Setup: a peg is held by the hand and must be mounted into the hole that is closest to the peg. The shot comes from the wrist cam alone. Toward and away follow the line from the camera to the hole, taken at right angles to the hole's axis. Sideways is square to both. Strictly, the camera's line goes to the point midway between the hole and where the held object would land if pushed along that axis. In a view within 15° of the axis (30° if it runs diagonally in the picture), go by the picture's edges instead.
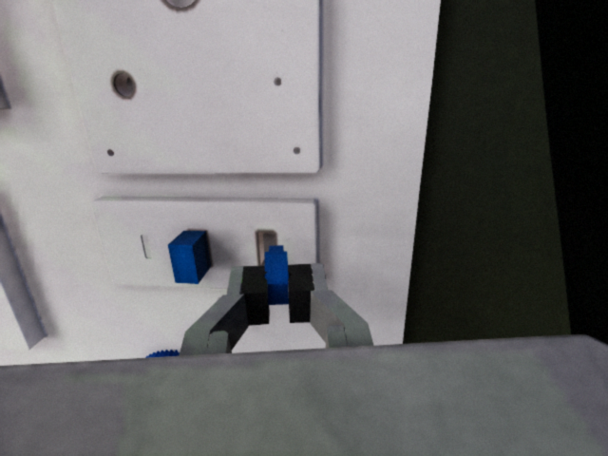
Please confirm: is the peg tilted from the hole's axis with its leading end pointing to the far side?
Yes
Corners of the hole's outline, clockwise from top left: [257, 232], [273, 232], [276, 267], [260, 267]
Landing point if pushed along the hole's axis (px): [284, 242]
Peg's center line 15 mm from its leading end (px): [277, 280]
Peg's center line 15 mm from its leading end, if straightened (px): [271, 280]
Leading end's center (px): [277, 263]
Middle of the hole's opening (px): [266, 250]

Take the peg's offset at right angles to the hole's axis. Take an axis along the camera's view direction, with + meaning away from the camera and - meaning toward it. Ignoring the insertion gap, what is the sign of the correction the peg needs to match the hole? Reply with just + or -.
+

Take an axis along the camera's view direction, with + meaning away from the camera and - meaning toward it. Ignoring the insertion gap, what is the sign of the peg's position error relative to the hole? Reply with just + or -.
-
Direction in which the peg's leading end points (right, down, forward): [-0.07, -0.38, 0.92]
